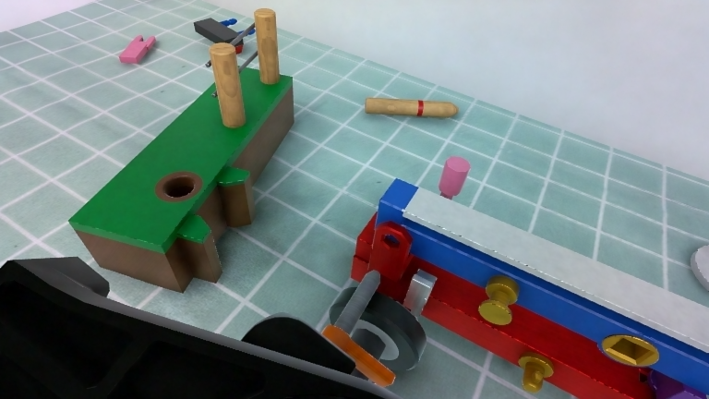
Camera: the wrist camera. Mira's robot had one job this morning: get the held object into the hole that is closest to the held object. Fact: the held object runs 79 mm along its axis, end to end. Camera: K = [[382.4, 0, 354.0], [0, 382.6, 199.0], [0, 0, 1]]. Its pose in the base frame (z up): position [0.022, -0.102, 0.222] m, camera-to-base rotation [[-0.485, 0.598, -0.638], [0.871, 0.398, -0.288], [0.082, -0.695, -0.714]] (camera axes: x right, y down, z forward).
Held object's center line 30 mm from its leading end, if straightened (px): (346, 321)
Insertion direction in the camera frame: [0.48, -0.60, 0.64]
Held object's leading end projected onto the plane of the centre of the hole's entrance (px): (387, 254)

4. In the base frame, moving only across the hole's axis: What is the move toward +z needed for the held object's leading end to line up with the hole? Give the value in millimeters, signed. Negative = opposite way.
10.1
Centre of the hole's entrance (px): (390, 242)

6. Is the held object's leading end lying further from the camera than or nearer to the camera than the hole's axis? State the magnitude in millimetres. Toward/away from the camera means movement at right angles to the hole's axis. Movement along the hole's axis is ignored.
Further, 10.0 mm

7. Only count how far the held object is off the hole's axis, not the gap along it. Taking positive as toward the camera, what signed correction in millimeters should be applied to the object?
+10.0 mm
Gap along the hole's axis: 13.1 mm

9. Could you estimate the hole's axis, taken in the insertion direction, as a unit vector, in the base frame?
[-1.00, 0.00, 0.00]

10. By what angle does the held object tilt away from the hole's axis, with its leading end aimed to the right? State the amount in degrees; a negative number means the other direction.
-1

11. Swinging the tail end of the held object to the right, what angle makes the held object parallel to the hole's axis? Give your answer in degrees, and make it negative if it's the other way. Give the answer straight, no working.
-1

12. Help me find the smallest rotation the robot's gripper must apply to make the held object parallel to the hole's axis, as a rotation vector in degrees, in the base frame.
[0, 1, -1]

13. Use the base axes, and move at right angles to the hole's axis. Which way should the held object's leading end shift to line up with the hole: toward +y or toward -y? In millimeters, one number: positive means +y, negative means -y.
0.0
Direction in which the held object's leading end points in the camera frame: [0.47, -0.59, 0.66]
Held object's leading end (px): (376, 273)
